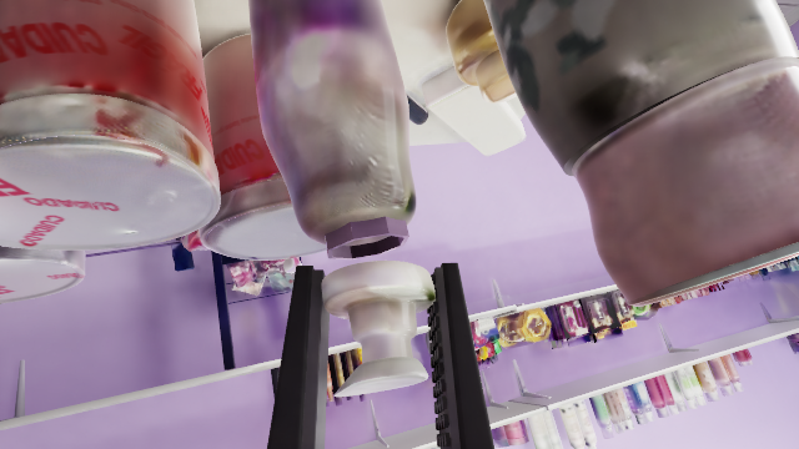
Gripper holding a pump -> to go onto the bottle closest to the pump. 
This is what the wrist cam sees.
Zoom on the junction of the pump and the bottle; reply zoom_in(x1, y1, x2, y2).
zoom_in(270, 160, 530, 420)
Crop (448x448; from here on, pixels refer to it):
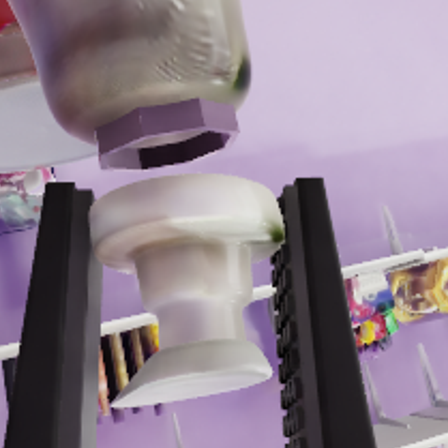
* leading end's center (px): (183, 207)
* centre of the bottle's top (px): (168, 152)
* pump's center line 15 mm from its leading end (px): (190, 298)
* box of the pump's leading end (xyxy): [89, 171, 276, 236]
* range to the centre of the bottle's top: 12.8 cm
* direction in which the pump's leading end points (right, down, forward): [-0.09, -0.89, 0.45]
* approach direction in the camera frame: [-0.22, -0.93, 0.28]
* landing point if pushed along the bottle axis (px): (169, 143)
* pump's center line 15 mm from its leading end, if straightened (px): (203, 298)
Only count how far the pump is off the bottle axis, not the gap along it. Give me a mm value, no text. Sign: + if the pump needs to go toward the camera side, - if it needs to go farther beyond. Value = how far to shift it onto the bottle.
-6.1
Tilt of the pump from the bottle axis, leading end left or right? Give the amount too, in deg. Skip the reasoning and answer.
7.6° right
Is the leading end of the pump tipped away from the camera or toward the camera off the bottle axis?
away
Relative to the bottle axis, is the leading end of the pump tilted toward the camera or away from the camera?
away
